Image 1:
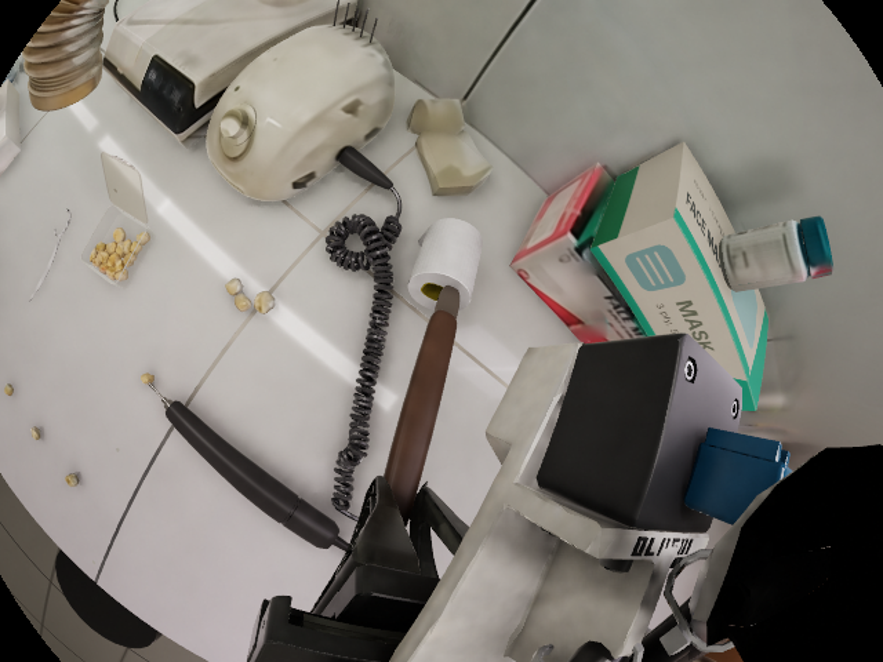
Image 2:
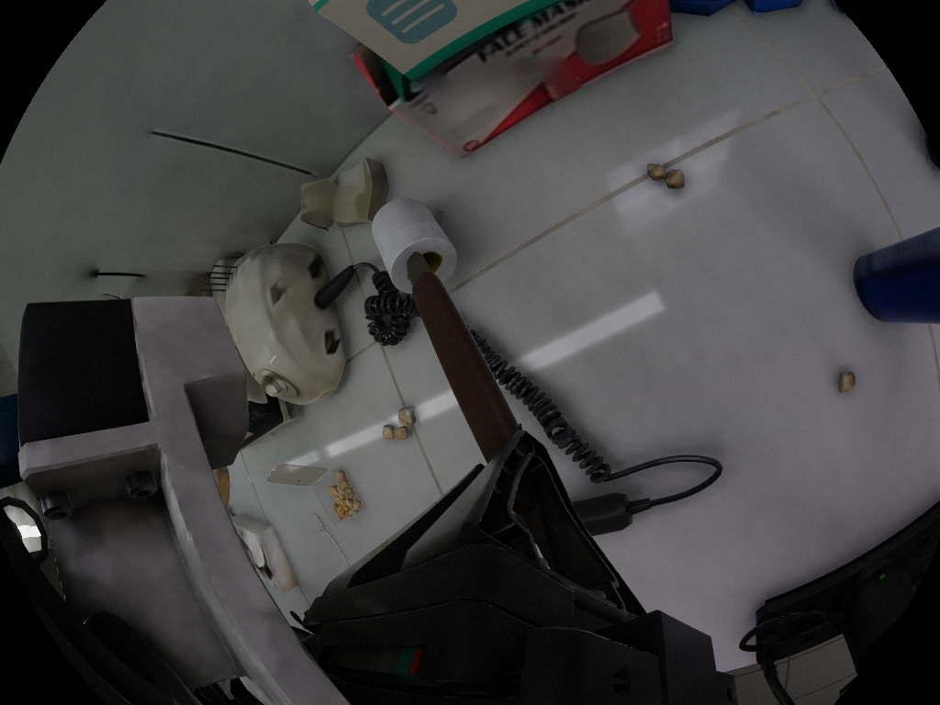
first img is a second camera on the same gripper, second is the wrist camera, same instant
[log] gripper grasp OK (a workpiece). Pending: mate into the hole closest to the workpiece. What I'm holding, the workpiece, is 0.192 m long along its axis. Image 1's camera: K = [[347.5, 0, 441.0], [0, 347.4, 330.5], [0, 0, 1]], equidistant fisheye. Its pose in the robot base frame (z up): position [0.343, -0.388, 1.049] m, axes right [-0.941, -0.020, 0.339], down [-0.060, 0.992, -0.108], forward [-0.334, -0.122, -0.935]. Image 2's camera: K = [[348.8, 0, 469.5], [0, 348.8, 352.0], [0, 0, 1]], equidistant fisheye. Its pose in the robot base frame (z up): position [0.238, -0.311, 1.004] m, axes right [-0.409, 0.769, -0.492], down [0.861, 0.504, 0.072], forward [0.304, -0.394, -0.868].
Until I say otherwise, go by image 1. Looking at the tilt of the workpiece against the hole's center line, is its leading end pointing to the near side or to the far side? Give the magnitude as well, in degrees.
1.5° to the far side
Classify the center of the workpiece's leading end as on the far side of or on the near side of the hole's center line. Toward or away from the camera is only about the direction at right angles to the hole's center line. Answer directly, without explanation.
near side
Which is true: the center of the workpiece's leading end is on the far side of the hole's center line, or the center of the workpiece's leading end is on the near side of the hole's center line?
near side
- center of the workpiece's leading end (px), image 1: (452, 287)
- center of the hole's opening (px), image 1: (438, 293)
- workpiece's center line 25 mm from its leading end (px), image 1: (444, 318)
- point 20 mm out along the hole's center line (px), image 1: (431, 318)
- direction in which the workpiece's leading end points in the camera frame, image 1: [0.22, -0.82, 0.52]
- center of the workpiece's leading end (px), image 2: (411, 256)
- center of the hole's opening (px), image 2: (424, 267)
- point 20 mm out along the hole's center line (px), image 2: (436, 288)
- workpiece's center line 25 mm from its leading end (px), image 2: (424, 283)
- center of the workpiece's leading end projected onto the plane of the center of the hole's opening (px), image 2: (410, 255)
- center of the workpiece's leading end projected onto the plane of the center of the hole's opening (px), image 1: (453, 286)
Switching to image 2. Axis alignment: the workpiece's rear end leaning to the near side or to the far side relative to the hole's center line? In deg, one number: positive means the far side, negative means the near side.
-0.9
